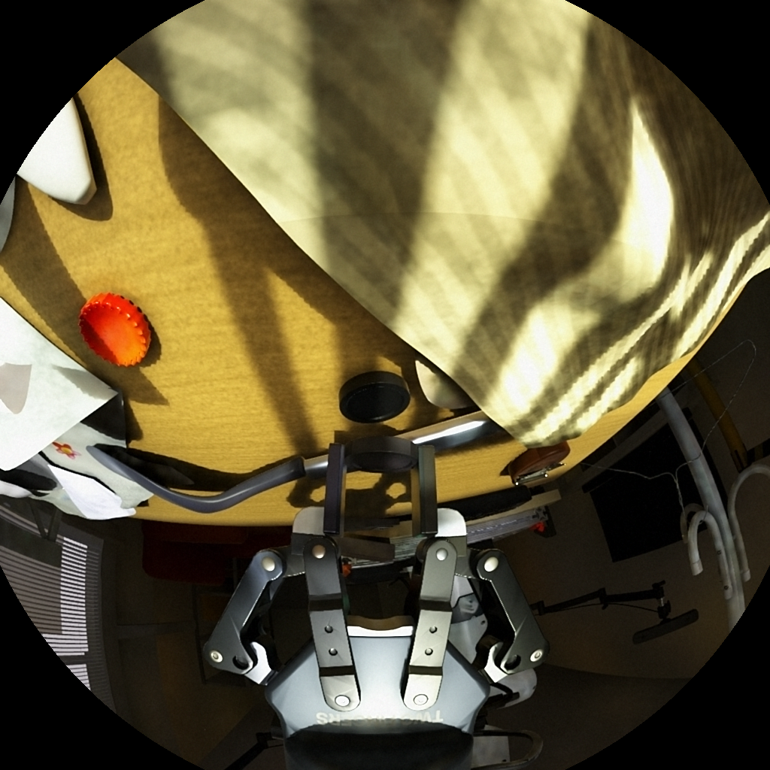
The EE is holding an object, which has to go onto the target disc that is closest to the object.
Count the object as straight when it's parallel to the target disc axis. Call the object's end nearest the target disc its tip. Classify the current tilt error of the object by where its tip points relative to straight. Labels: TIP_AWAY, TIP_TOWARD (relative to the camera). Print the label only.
TIP_TOWARD

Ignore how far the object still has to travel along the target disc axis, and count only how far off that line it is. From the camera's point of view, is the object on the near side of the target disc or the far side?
The far side.

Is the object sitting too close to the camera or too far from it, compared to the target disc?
Too far

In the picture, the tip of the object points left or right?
right
